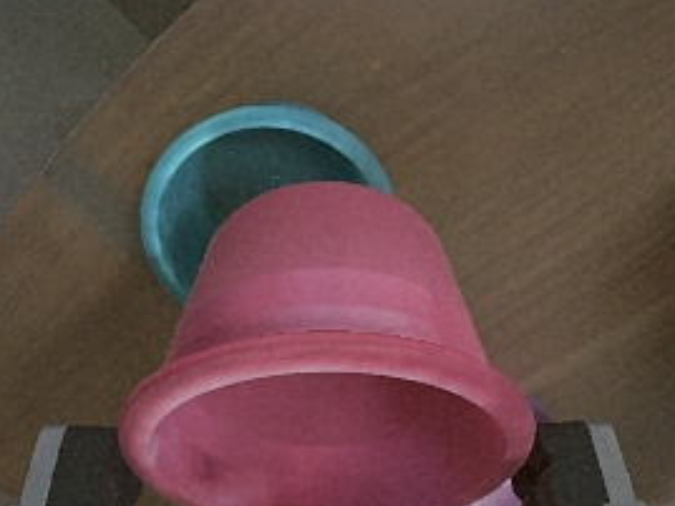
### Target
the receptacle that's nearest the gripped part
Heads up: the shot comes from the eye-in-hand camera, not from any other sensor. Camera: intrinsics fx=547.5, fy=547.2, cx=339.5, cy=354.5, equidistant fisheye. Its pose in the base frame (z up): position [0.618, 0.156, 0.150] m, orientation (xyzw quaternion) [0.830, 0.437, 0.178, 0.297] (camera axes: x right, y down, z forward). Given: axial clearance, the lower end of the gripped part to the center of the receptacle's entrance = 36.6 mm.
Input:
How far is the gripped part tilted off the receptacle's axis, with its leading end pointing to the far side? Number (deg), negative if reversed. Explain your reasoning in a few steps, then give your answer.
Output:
Leading end at (324, 276)
30 mm back along its center line: (325, 392)
If it were straight, that would be at (327, 368)
The difference has a component of 27.8 px to the far side
At about 4.08 px/mm, that's 27.8 / 4.08 = 6.8 mm
Its rear end leans asin(6.8 / 30) = 13° that way, so its leading end points to the near side
Final answer: -13
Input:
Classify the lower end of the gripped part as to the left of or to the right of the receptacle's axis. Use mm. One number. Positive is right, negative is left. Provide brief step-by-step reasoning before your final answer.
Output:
Leading end at (324, 276), receptacle at (266, 236)
Gap along the axis ≈ 36.6 mm
Pushed straight in, it lands at (323, 205)
Its miss has a component of 53.8 px right
Scale that way ≈ 3.59 px/mm
Offset = 53.8 / 3.59 = 15.0 mm
Final answer: +15.0
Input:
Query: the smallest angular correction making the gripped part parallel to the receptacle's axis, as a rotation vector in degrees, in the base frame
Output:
[-8, -11, 0]
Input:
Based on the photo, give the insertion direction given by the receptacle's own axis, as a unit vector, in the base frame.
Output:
[0.00, 0.00, -1.00]
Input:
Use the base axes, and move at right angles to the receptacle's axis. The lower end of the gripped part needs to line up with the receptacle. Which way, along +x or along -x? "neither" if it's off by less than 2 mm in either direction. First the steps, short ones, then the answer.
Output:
Move right ≈ -15.0 mm, along [0.64, 0.77, 0.00]
Move to the far side ≈ 10.8 mm, along [0.77, -0.64, 0.00]
x: -15.0 × 0.64 + 10.8 × 0.77 = -1.3 mm
Final answer: neither
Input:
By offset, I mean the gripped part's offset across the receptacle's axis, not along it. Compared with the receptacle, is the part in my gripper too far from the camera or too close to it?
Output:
It's too close to the camera.
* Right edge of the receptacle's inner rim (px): (379, 244)
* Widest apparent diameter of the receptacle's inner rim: 224 px
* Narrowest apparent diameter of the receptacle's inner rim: 197 px
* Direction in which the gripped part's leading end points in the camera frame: [-0.02, -0.81, 0.59]
